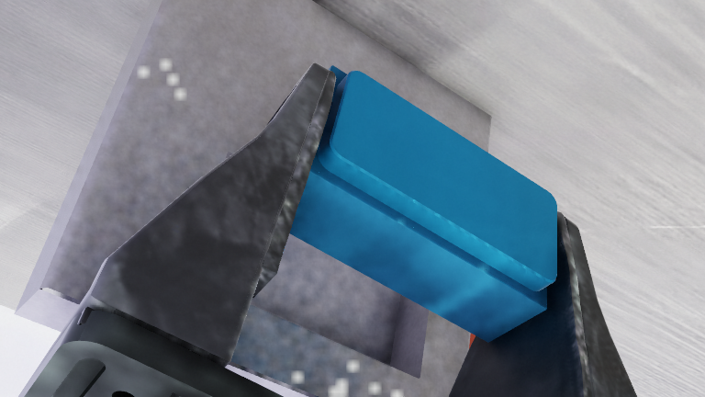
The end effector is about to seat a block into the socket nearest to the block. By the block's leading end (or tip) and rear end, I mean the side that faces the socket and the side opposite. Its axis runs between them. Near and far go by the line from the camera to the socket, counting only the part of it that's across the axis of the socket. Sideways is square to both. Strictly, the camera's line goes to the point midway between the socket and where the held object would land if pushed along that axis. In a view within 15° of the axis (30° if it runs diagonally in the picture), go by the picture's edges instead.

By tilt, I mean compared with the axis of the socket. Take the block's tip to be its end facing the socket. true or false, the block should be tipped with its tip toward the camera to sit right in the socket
false
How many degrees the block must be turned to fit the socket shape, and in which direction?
6° counterclockwise
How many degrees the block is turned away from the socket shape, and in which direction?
6° clockwise
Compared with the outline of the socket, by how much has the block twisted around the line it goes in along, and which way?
Clockwise, 6°.
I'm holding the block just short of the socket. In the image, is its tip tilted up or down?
Down
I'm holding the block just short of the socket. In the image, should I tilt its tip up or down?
Up
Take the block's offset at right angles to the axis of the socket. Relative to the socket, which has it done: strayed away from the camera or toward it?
away
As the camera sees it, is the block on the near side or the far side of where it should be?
the far side
